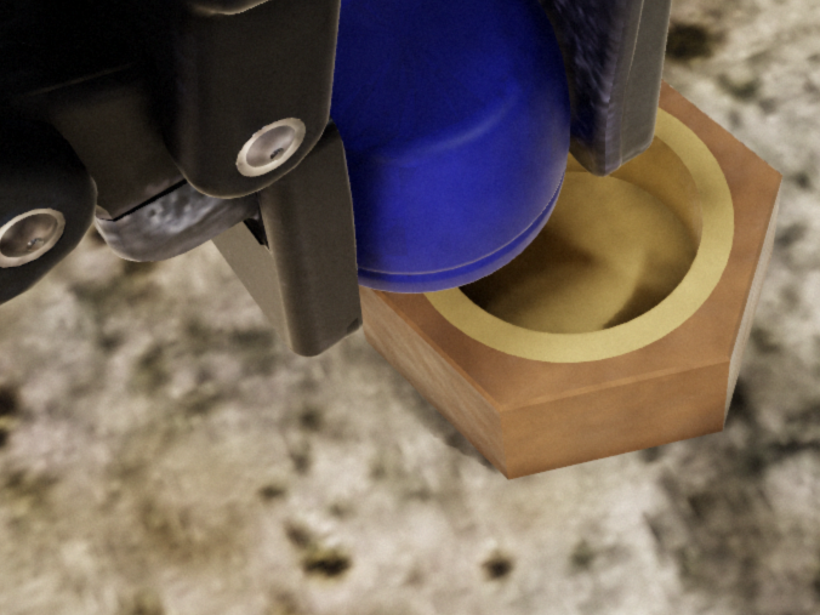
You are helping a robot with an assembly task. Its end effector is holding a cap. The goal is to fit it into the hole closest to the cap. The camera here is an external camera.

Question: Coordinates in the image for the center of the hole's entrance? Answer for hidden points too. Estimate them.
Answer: (568, 217)

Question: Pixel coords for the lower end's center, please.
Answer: (416, 169)

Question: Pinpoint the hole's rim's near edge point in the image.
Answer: (583, 333)

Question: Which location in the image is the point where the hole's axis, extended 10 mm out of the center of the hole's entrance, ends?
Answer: (566, 169)

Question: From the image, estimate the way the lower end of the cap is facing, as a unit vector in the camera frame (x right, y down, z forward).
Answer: [-0.04, 0.49, 0.87]

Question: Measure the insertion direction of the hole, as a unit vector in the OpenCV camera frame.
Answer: [0.02, 0.54, 0.84]

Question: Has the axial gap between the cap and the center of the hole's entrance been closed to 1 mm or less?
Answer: no

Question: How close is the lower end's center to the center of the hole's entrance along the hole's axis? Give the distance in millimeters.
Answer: 31 mm

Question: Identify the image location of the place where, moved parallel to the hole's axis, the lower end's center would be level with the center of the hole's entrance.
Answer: (442, 321)

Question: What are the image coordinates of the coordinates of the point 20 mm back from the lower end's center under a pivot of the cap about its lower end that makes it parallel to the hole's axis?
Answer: (394, 44)

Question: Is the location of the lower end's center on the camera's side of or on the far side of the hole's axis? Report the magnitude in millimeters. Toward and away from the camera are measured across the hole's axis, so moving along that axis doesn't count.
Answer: camera's side, 13 mm

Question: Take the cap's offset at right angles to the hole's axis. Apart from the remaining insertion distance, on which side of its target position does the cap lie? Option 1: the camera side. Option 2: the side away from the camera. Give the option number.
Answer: 1

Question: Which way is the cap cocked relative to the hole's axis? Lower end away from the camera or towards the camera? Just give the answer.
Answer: away

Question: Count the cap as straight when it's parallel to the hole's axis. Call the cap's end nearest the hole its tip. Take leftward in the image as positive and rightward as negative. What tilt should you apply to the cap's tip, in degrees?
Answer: -2°

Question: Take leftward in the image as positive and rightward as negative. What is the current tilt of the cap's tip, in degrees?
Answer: 2°

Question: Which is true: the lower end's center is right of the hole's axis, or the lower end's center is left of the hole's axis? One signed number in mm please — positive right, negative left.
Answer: -16

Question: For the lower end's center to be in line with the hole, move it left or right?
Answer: right
